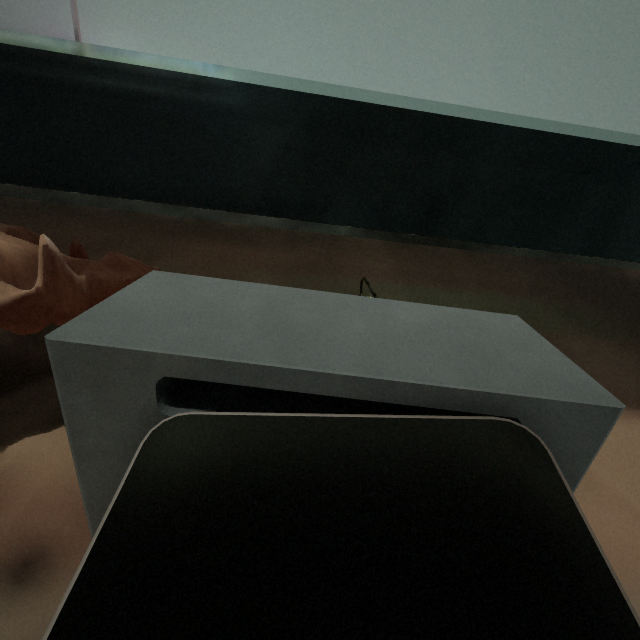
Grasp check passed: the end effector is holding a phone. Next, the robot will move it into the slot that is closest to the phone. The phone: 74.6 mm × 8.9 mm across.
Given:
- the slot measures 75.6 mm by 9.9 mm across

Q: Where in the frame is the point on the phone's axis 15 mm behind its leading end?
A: [340, 496]

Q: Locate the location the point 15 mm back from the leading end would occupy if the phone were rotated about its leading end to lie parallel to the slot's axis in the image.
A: [341, 484]

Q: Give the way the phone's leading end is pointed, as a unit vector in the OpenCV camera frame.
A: [0.04, -0.61, 0.79]

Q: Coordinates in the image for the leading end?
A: [339, 422]

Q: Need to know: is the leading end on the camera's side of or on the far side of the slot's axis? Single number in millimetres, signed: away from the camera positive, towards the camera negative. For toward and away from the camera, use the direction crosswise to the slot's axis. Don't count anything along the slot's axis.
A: 0

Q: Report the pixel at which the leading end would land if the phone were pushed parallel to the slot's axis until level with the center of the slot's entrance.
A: [339, 417]

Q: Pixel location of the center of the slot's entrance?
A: [339, 417]

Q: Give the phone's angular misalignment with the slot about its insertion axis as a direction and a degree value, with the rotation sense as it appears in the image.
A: anticlockwise 8 deg

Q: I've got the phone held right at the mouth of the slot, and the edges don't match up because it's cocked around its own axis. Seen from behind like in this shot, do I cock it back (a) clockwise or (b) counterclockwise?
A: a

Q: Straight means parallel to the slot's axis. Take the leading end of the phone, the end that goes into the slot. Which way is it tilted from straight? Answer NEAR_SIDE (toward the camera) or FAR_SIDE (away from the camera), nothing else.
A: NEAR_SIDE

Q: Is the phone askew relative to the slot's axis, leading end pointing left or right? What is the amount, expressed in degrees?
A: 1° right

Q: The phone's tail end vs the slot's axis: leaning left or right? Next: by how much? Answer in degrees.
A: 1° left
